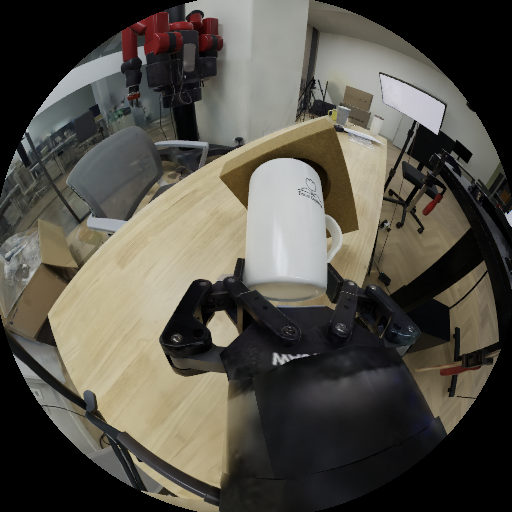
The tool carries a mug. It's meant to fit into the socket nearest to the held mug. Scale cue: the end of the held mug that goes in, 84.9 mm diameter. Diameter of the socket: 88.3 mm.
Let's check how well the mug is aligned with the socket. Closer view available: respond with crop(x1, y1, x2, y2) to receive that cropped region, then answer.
crop(110, 40, 380, 310)
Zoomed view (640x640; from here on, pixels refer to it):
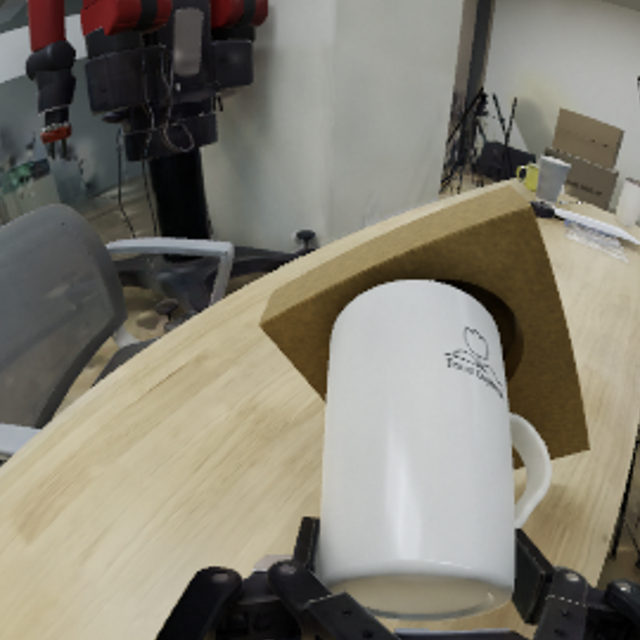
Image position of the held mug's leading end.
[415, 348]
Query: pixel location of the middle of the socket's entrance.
[442, 352]
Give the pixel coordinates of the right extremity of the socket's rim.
[523, 346]
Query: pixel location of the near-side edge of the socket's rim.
[433, 279]
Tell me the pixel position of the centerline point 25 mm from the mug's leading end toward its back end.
[416, 383]
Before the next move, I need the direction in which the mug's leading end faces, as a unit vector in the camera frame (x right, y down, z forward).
[0.08, -0.89, 0.45]
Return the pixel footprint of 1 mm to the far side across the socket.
1.5
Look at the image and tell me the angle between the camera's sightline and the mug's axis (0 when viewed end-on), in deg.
41
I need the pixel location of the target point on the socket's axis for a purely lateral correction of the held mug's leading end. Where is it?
[443, 360]
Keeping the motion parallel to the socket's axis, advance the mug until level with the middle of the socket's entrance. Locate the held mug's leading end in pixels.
[414, 340]
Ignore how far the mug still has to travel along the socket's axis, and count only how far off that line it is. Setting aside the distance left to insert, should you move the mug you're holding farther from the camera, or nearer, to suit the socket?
Farther
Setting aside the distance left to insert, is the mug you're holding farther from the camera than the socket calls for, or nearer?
Nearer
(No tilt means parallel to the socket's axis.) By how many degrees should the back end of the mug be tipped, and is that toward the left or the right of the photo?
2°, toward the right.
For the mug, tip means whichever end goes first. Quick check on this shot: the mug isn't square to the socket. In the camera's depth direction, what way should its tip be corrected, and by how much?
Away from the camera, 6°
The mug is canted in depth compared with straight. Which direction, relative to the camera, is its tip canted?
Toward the camera
